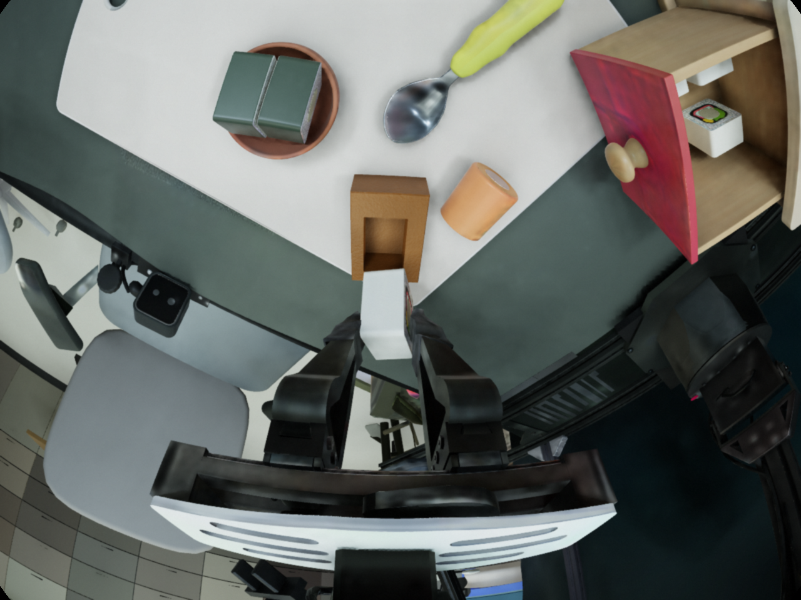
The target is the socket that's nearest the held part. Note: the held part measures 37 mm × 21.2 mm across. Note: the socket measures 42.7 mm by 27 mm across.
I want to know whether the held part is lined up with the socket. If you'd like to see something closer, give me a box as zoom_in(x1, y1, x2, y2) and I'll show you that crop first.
zoom_in(270, 130, 500, 360)
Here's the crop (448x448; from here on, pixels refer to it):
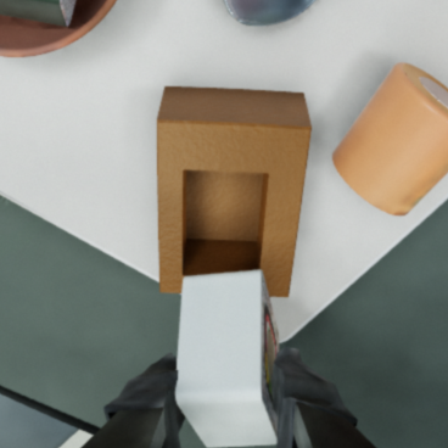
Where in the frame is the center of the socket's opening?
x=223, y=227
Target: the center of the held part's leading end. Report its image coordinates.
x=234, y=304
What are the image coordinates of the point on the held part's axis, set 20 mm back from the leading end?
x=233, y=367
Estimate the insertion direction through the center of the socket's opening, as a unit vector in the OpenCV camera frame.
[-0.02, -0.69, 0.72]
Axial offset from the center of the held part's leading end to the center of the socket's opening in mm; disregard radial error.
38 mm
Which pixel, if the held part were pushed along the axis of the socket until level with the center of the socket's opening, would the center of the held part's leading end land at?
x=234, y=228
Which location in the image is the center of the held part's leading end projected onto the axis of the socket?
x=221, y=302
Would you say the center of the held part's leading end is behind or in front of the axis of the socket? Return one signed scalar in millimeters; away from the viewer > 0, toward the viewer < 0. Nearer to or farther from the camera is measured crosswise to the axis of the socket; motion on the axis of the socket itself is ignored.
+1
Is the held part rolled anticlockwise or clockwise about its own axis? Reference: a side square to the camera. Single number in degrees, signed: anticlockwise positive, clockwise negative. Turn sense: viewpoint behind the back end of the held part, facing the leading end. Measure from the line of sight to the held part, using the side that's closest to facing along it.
+11
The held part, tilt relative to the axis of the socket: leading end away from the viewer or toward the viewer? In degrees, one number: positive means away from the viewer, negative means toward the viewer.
-17
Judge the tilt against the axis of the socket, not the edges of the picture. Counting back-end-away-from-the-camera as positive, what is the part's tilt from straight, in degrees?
17 degrees
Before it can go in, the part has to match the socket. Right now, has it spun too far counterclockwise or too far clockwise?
counterclockwise
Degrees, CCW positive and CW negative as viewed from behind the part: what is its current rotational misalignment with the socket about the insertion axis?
13°
